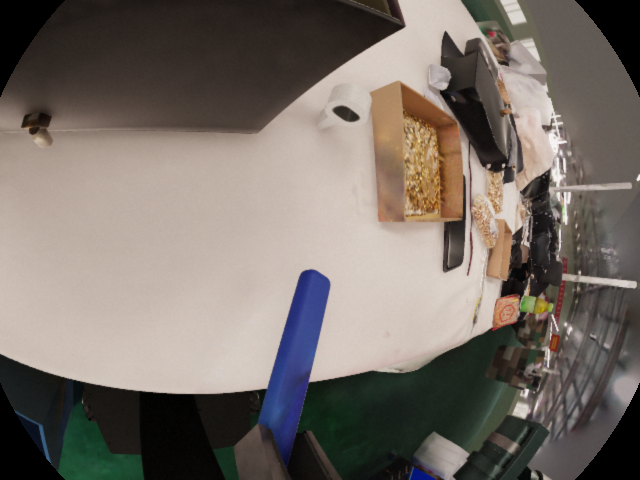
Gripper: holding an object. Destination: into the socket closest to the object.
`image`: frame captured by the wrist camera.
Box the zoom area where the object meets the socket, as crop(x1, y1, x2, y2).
crop(170, 0, 530, 360)
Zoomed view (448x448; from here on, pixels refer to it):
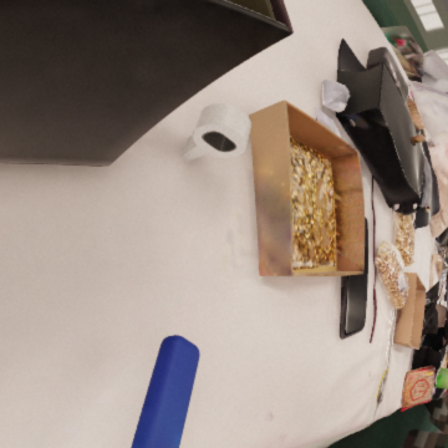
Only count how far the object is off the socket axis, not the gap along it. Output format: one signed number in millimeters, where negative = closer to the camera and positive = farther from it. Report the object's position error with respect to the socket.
-6.9
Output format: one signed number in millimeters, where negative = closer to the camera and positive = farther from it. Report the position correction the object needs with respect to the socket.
6.9
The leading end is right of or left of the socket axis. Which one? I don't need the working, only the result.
right
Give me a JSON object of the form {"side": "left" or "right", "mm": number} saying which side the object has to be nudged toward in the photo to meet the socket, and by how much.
{"side": "left", "mm": 9.3}
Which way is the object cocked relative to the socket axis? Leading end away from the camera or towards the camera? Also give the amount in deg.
29° away
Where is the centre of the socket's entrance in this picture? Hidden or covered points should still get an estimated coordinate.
x=219, y=142
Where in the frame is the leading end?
x=182, y=340
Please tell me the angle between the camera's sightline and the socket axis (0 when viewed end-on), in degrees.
53
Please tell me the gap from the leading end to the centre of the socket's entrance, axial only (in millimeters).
118.8
